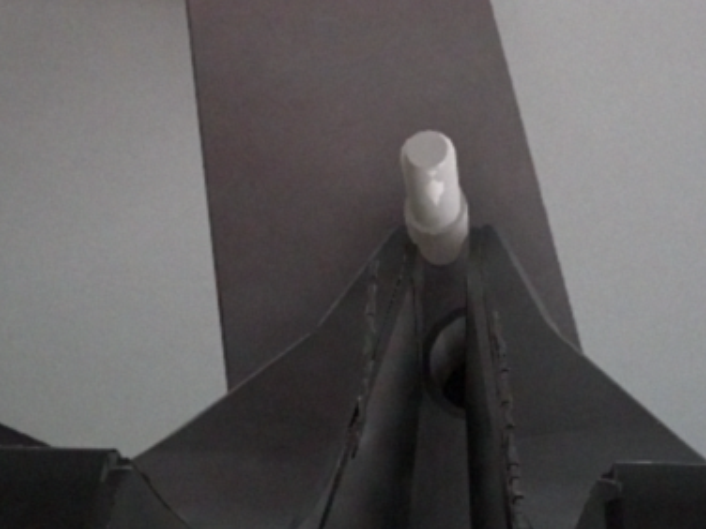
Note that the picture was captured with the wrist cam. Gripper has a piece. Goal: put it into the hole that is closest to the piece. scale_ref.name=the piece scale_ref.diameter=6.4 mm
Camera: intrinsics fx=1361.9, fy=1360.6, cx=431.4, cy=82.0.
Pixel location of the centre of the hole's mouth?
[480, 361]

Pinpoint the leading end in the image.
[441, 246]

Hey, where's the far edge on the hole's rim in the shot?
[470, 314]

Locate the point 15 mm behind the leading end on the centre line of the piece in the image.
[431, 183]

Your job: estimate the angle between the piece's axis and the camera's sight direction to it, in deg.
25

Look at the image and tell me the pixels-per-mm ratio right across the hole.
8.9

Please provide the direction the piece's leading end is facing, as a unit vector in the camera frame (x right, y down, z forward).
[0.07, 0.52, 0.85]

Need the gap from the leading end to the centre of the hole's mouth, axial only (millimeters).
13.0

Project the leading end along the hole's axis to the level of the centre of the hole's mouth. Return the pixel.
[451, 295]

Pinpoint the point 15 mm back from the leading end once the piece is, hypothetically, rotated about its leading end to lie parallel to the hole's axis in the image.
[427, 180]

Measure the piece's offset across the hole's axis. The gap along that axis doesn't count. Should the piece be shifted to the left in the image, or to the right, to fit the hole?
It should be shifted to the right.

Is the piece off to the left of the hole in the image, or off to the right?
It's off to the left.

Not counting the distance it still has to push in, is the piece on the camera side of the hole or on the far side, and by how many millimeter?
On the far side, 8.6 mm.

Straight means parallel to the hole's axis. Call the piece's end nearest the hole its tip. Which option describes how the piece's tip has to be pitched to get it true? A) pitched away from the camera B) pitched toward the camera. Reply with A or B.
B

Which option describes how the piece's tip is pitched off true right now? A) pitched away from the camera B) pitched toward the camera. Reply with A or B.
A

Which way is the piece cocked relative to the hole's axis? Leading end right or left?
Left

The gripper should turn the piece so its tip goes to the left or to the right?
So the tip goes to the right.
